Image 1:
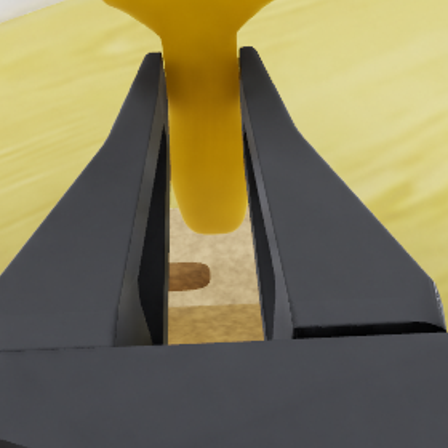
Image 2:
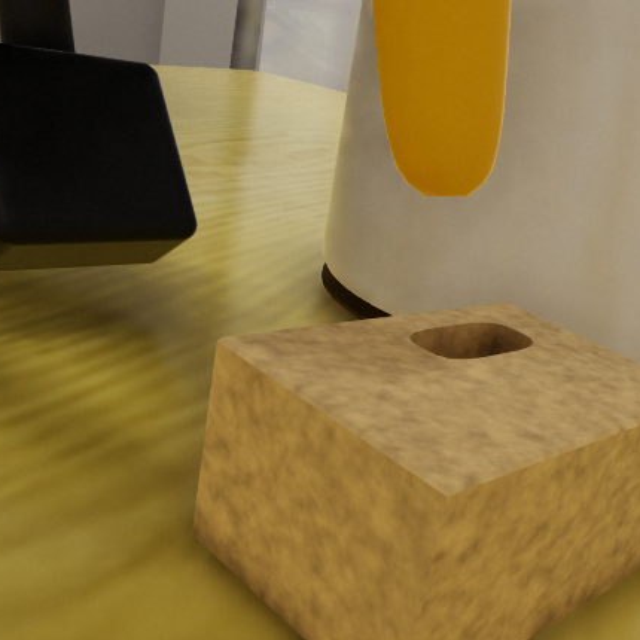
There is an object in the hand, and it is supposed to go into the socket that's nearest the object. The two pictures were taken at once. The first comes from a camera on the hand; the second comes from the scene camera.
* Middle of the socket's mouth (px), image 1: (176, 276)
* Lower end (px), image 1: (215, 227)
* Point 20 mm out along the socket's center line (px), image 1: (171, 239)
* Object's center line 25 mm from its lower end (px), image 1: (212, 192)
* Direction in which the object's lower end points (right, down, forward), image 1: [0.06, 0.42, 0.90]
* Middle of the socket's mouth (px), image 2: (473, 339)
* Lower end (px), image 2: (446, 196)
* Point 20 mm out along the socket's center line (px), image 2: (501, 216)
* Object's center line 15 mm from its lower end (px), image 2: (444, 81)
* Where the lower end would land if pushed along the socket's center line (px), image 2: (414, 353)
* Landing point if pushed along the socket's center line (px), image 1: (218, 272)

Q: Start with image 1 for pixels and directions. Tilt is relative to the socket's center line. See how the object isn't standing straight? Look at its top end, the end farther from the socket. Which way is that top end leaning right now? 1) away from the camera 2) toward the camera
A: 2

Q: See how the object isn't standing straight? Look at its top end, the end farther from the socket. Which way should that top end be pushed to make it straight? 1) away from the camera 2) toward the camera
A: 1

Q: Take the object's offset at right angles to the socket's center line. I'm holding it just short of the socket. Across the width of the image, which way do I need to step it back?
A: To the left.

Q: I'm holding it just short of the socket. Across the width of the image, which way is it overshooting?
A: To the right.
